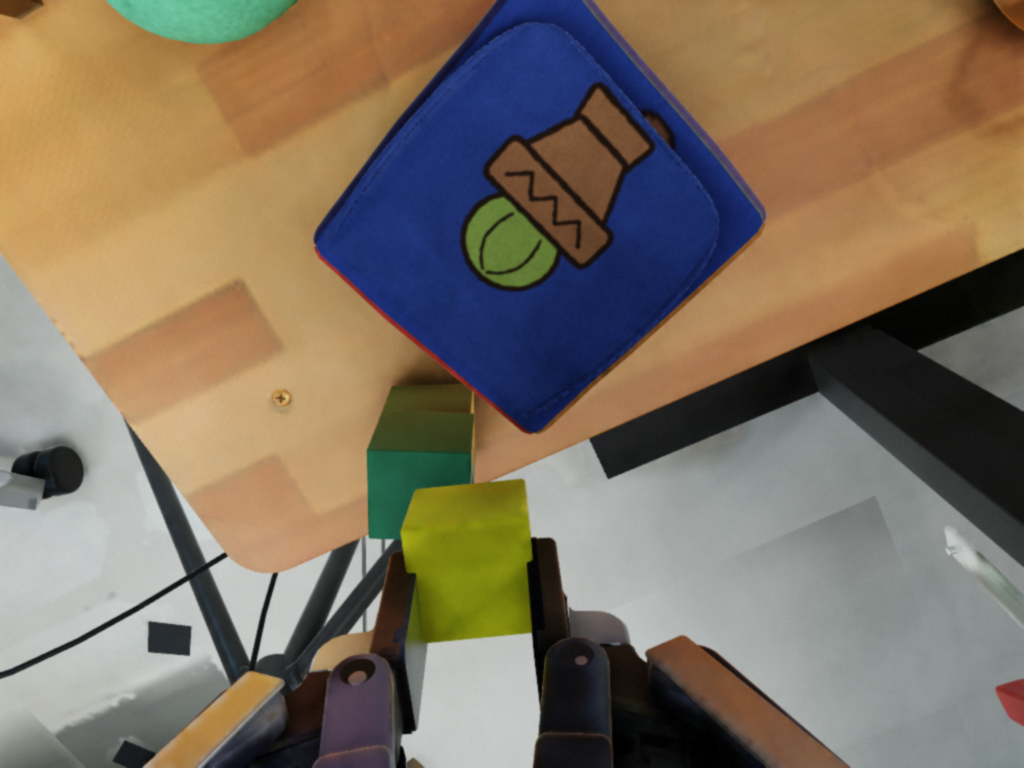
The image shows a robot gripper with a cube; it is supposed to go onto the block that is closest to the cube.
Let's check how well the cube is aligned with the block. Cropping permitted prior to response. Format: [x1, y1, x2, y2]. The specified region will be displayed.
[310, 370, 640, 700]
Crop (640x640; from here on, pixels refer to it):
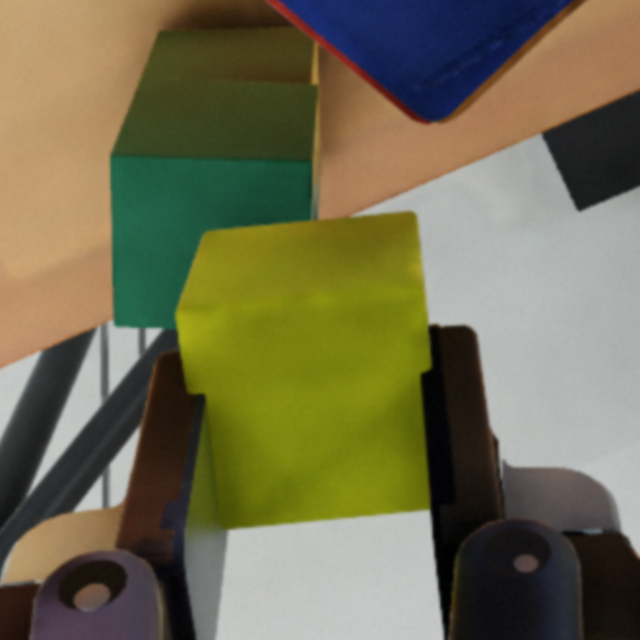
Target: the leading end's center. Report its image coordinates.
(321, 319)
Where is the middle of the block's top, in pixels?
(210, 247)
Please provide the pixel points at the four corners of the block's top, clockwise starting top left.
(108, 153), (314, 161), (307, 336), (111, 329)
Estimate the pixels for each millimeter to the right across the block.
6.8
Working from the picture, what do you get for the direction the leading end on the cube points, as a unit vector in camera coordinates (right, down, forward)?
[-0.02, -0.21, 0.98]
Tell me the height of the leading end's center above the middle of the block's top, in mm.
17.2
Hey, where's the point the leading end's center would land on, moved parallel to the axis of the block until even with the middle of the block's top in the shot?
(325, 254)
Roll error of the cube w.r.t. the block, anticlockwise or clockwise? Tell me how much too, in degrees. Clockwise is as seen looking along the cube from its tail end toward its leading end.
8° anticlockwise
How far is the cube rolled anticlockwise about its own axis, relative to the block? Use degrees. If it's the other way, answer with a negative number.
8
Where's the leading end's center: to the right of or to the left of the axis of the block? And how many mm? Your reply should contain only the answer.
16.9 mm right
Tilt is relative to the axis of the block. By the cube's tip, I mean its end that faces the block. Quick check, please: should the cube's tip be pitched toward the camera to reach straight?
Yes
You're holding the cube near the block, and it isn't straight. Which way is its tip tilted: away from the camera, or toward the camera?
away
